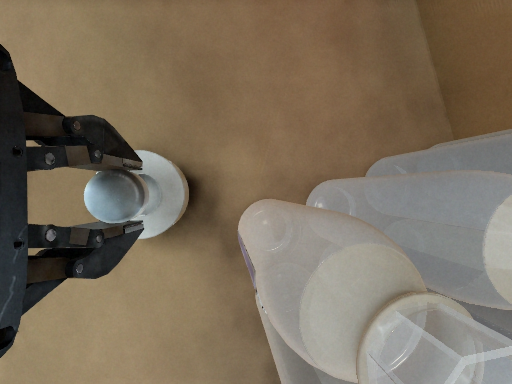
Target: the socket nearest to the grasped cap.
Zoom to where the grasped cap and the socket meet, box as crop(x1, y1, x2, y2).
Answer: crop(80, 120, 200, 240)
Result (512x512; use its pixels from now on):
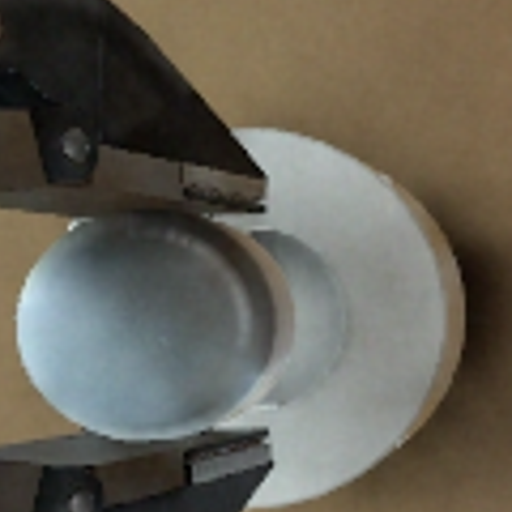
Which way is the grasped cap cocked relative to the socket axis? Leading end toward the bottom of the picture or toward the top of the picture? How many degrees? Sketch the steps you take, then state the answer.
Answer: Leading end at (180,322)
10 mm back along its center line: (161,323)
If it were straight, that would be at (153,324)
The difference has a component of 0.3 px toward the top of the picture
At about 7.11 px/mm, that's 0.3 / 7.11 = 0.0 mm
Its tail end leans asin(0.0 / 10) = 0° that way
So: 0 degrees
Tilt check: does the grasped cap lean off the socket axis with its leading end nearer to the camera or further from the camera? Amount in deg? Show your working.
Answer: Leading end at (180,322)
10 mm back along its center line: (161,323)
If it were straight, that would be at (153,324)
The difference has a component of 8.7 px nearer to the camera
At about 7.59 px/mm, that's 8.7 / 7.59 = 1.1 mm
Its tail end leans asin(1.1 / 10) = 6° that way, so its leading end points further from the camera
So: Further, 6 degrees
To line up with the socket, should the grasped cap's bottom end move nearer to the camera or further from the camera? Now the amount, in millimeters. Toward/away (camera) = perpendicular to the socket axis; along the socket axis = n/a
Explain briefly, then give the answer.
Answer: Leading end at (180,322), socket at (250,318)
Gap along the axis ≈ 34.9 mm
Pushed straight in, it lands at (254,317)
Its miss has a component of 4.8 px nearer to the camera
Scale that way ≈ 5.79 px/mm
Offset = 4.8 / 5.79 = 0.8 mm
So: Further, 0.8 mm
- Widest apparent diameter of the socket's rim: 195 px
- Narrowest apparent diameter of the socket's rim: 183 px
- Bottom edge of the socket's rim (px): (258,410)
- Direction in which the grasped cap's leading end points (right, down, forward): [-0.25, 0.00, 0.97]
